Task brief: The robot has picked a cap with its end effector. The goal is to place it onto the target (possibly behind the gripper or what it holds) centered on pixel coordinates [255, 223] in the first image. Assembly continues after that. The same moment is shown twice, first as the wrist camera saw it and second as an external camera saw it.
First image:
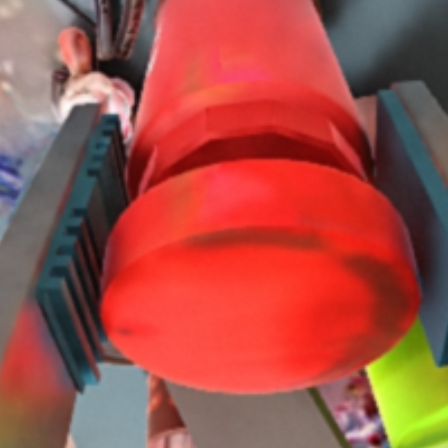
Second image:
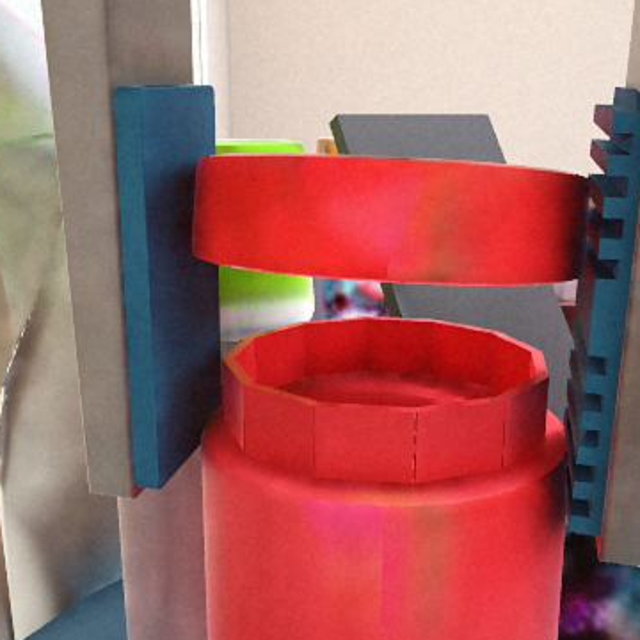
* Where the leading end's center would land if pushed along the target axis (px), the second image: (384, 358)
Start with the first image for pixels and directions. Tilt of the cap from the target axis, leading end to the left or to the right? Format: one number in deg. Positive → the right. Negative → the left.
1
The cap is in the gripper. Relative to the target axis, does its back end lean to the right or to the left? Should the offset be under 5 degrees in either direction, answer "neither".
neither
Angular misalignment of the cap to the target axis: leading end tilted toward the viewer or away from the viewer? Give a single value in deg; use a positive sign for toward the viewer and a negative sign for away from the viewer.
6
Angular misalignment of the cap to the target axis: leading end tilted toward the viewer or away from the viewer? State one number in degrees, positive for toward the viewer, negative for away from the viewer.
6
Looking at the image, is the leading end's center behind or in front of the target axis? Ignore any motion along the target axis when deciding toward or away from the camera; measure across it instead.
In front
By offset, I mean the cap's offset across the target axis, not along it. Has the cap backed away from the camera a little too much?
No
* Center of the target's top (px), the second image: (385, 355)
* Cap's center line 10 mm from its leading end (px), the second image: (390, 184)
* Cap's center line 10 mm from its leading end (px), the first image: (261, 318)
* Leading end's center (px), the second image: (385, 265)
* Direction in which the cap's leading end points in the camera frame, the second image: [-0.05, 0.99, 0.11]
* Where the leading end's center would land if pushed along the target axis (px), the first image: (253, 216)
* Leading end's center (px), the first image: (258, 266)
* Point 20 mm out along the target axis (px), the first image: (263, 310)
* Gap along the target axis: 12.0 mm
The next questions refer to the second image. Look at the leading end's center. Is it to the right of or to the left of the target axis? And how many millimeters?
0.1 mm left
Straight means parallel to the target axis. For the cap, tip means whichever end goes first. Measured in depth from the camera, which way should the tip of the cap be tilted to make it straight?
Away from the camera
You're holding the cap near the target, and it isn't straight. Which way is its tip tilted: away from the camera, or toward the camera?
toward
